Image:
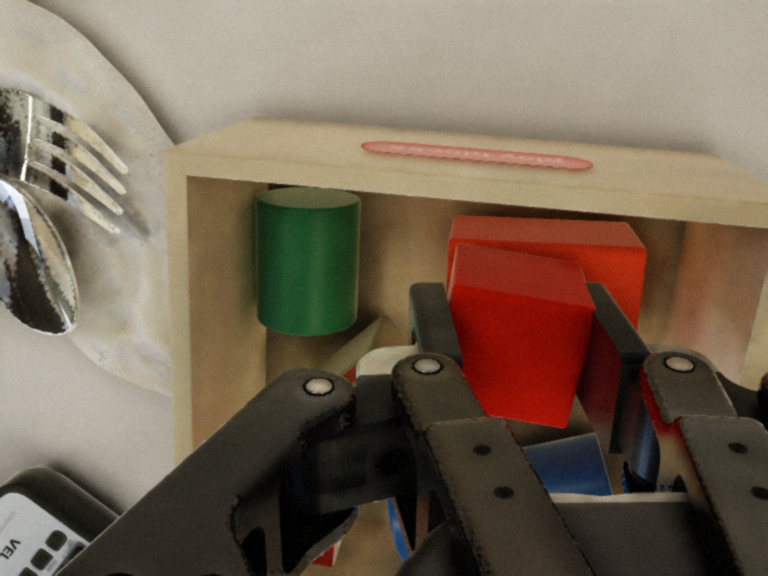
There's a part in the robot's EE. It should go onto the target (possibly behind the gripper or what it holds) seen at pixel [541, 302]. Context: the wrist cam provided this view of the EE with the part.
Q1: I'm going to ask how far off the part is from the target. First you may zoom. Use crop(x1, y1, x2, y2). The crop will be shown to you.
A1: crop(300, 130, 710, 540)
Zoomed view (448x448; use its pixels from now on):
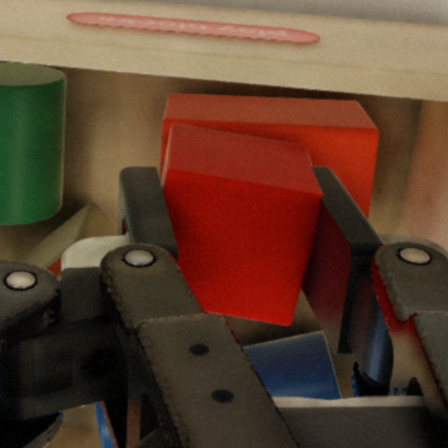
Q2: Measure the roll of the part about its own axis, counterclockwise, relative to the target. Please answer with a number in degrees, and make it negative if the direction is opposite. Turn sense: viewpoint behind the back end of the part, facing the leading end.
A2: -7
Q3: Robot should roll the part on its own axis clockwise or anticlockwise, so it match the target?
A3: anticlockwise
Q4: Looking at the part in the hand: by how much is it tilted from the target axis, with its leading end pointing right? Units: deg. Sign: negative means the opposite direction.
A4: -1
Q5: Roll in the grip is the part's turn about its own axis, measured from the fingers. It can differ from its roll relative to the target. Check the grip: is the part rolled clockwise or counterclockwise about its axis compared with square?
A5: Clockwise
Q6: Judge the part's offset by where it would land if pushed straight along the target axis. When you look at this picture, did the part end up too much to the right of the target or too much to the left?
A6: left
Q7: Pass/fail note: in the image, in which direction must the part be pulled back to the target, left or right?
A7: Right
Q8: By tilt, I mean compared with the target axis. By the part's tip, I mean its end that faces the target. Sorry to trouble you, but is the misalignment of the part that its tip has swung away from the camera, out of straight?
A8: No
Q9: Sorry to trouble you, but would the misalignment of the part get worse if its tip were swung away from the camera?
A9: No
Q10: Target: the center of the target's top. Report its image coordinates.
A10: [264, 188]
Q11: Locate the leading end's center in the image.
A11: [225, 193]
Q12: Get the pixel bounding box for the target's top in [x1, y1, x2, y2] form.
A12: [156, 120, 381, 255]
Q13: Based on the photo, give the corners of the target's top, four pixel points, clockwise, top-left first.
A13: [161, 120], [381, 131], [364, 255], [156, 241]
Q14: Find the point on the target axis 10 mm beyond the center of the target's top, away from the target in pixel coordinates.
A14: [266, 204]
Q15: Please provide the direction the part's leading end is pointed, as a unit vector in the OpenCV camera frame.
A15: [0.12, -0.37, 0.92]
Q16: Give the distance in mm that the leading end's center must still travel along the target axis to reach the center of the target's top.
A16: 2 mm
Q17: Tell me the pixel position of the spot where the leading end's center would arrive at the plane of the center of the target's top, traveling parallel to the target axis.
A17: [225, 190]
